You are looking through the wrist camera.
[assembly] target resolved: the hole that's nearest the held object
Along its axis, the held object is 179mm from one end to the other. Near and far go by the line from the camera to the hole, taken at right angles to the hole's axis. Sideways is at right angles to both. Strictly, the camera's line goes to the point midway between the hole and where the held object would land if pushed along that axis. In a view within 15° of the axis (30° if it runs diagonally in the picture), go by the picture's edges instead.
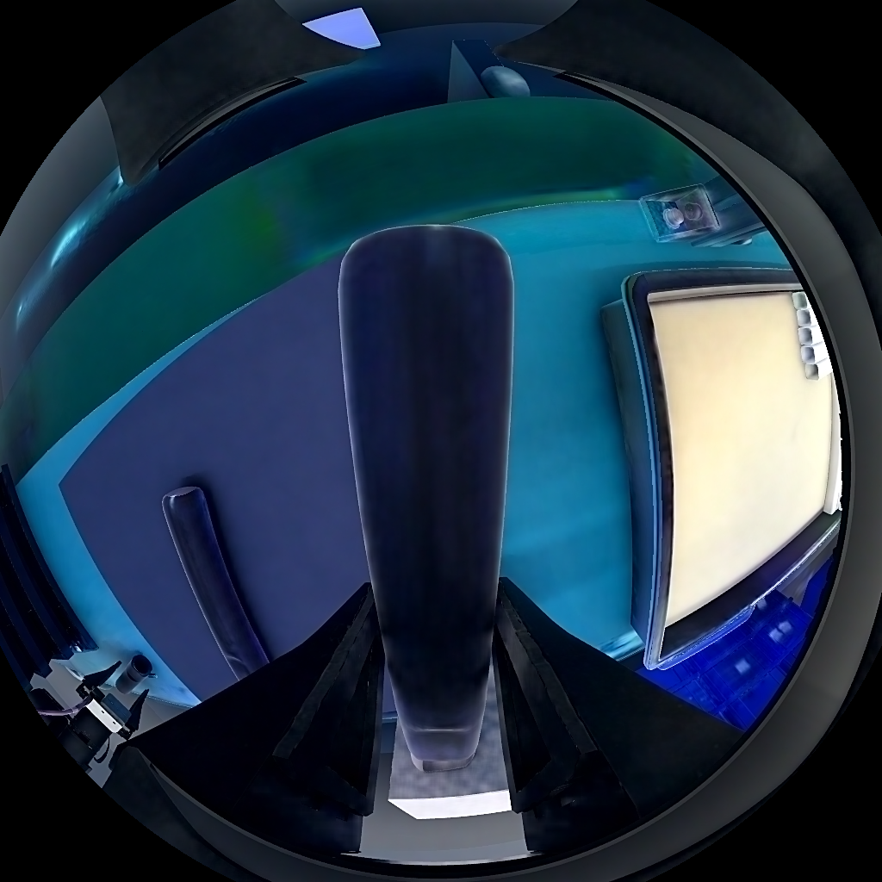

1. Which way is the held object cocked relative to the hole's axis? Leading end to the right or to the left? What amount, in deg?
Left, 10°

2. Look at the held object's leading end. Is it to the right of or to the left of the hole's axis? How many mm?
Right, 3.0 mm

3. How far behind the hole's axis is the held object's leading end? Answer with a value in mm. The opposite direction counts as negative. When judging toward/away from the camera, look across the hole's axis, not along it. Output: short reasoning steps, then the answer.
Leading end at [442, 736], hole at [442, 747]
Gap along the axis ≈ 18.0 mm
Pushed straight in, it lands at [452, 750]
Its miss has a component of 7.8 px toward the viewer
Scale that way ≈ 1.6 px/mm
Offset = 7.8 / 1.6 = 4.9 mm
Final answer: -4.9

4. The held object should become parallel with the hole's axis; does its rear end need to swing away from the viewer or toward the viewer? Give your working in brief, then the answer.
Leading end at [442, 736]
50 mm back along its center line: [440, 688]
If it were straight, that would be at [404, 678]
The difference has a component of 22.4 px toward the viewer
At about 2.01 px/mm, that's 22.4 / 2.01 = 11.1 mm
Its rear end leans asin(11.1 / 50) = 13° that way, so its leading end points away from the viewer
Final answer: Away
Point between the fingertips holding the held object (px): [436, 597]
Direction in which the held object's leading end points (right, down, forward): [0.02, 0.95, 0.31]
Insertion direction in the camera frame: [0.28, 0.94, 0.19]
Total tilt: 16°
